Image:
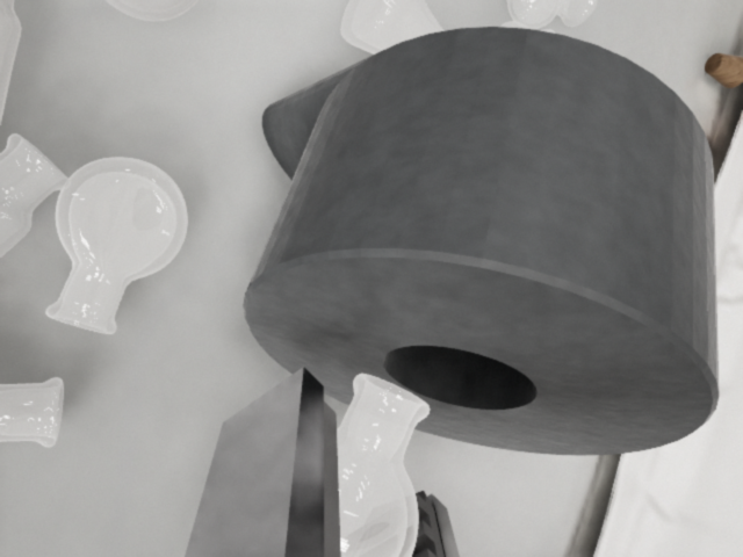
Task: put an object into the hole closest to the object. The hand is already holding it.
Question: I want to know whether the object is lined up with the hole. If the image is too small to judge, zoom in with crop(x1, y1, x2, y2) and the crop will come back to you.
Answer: crop(210, 127, 640, 557)
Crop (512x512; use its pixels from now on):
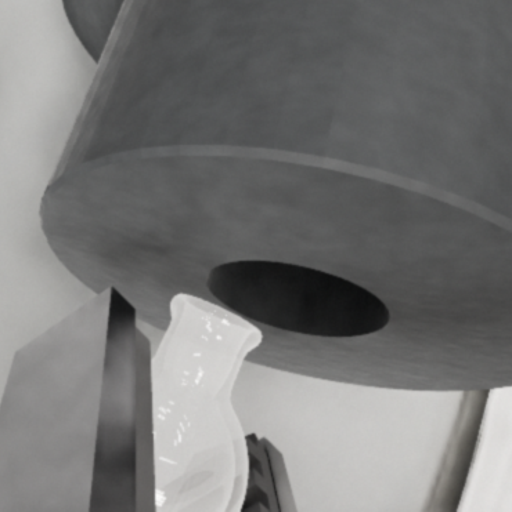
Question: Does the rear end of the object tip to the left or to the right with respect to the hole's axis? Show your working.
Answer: Leading end at (219, 312)
10 mm back along its center line: (178, 404)
If it were straight, that would be at (195, 408)
The difference has a component of 18.0 px to the left
At about 10.23 px/mm, that's 18.0 / 10.23 = 1.8 mm
Its rear end leans asin(1.8 / 10) = 10° that way, so its leading end points to the right
Answer: Left
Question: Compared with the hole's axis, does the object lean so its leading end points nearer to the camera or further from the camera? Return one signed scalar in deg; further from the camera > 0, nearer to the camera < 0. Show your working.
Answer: If it were straight, the object would be seen about 72° from end-on
It's seen about 83° from end-on
Its rear end leans 83 - 72 = 11° further from the camera, so its leading end points nearer to the camera
Answer: -11
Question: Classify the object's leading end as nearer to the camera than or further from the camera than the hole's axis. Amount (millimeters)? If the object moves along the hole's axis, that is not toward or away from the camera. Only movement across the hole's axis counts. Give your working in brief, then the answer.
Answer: Leading end at (219, 312), hole at (294, 302)
Gap along the axis ≈ 4.4 mm
Pushed straight in, it lands at (229, 273)
Its miss has a component of 12.3 px nearer to the camera
Scale that way ≈ 3.34 px/mm
Offset = 12.3 / 3.34 = 3.7 mm
Answer: Nearer, 3.7 mm
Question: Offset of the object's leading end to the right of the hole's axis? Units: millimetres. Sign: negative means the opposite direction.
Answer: -7.5
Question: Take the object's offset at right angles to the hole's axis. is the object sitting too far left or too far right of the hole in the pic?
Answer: too far left
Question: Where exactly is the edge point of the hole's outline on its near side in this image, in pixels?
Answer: (307, 267)
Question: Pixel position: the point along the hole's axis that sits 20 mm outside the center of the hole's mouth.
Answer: (256, 495)
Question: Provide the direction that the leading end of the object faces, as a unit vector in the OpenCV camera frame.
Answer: [0.41, -0.87, 0.27]
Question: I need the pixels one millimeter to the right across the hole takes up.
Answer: 9.3
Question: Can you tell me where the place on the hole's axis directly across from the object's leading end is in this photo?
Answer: (287, 340)
